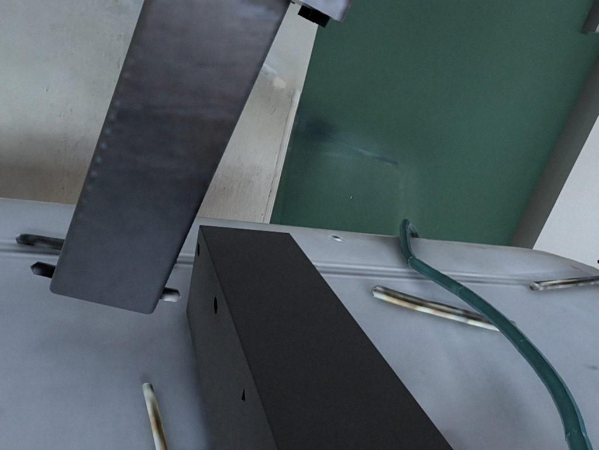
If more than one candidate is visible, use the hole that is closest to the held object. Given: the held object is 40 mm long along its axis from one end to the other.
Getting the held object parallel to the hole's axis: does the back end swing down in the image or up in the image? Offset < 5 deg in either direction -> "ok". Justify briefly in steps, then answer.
Leading end at [181, 296]
30 mm back along its center line: [70, 275]
If it were straight, that would be at [67, 291]
The difference has a component of 16.9 px up in the image
At about 3.82 px/mm, that's 16.9 / 3.82 = 4.4 mm
Its back end leans asin(4.4 / 30) = 8° that way, so its leading end points down in the image
Answer: down

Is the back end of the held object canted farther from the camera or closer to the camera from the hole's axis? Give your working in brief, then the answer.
If it were straight, the held object would be seen about 82° from end-on
It's seen about 77° from end-on
Its back end leans 82 - 77 = 5° closer to the camera, so its leading end points farther from the camera
Answer: closer

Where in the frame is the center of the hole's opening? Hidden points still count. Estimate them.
[215, 305]

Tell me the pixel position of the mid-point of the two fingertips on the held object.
[106, 283]

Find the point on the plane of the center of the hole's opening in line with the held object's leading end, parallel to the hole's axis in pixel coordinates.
[213, 297]

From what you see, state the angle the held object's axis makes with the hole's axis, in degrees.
10 deg
